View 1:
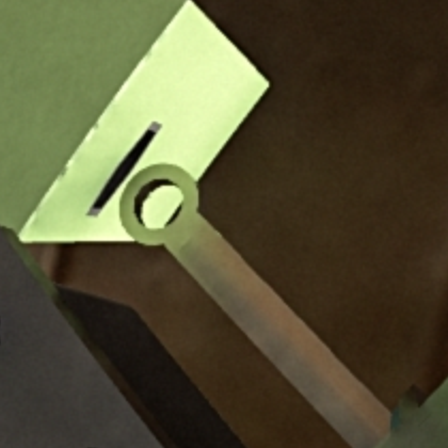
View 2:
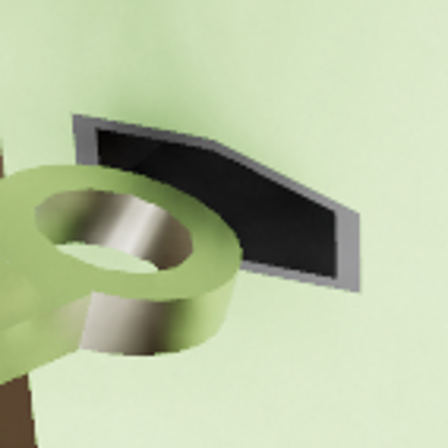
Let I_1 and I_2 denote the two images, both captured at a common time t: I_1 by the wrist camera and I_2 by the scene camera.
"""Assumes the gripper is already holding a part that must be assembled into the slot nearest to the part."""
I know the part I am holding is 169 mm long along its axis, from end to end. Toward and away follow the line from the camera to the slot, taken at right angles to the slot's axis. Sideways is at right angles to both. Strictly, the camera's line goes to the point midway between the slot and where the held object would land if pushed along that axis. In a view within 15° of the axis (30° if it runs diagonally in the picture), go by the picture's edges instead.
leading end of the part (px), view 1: (137, 179)
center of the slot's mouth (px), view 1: (124, 169)
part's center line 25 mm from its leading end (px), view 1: (214, 263)
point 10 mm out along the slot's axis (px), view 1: (161, 199)
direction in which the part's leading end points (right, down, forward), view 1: [-0.69, -0.69, 0.21]
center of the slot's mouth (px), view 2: (216, 203)
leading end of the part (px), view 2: (189, 225)
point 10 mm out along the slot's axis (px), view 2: (135, 279)
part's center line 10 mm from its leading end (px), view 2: (91, 264)
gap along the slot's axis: 3.5 mm
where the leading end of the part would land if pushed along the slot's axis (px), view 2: (217, 199)
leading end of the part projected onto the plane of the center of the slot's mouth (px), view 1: (123, 169)
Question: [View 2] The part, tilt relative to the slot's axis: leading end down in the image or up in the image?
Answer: down
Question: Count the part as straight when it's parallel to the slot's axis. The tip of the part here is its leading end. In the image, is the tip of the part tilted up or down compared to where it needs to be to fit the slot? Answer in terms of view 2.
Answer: down
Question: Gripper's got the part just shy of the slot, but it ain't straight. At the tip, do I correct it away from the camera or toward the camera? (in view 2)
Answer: Toward
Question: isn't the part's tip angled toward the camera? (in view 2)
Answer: no
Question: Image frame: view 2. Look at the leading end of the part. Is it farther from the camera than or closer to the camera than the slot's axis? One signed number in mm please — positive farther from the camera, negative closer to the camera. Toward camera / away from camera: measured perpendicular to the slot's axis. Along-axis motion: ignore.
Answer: -0.4
